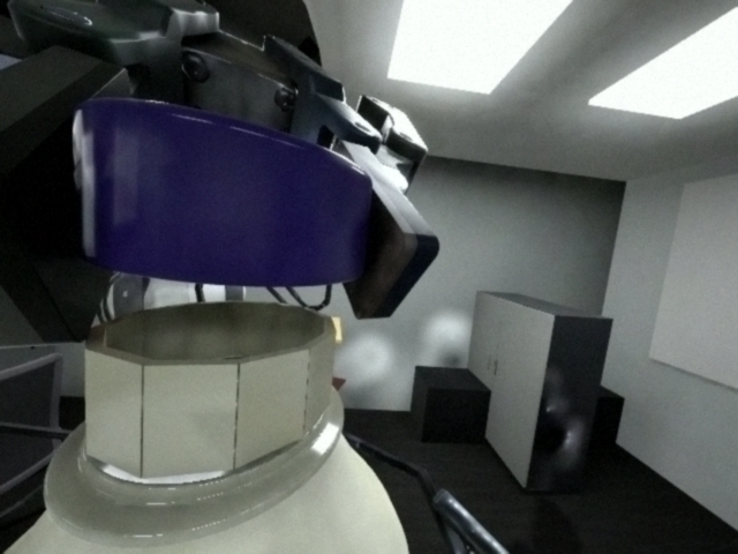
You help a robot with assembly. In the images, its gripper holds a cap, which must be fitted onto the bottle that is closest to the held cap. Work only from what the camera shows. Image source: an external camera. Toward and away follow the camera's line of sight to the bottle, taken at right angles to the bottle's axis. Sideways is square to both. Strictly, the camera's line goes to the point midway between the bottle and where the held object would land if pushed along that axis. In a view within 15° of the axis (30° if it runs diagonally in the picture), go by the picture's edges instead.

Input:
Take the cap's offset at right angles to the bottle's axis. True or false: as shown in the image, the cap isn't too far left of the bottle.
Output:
True
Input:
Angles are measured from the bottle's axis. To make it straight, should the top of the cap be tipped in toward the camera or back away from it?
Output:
It should be tipped 6 degrees back away from the camera.
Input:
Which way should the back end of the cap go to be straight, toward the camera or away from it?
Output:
Away from the camera, by 6°.
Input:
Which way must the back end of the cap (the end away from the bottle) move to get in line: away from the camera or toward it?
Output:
Away from the camera
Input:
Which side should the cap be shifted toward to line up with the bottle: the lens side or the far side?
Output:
the lens side
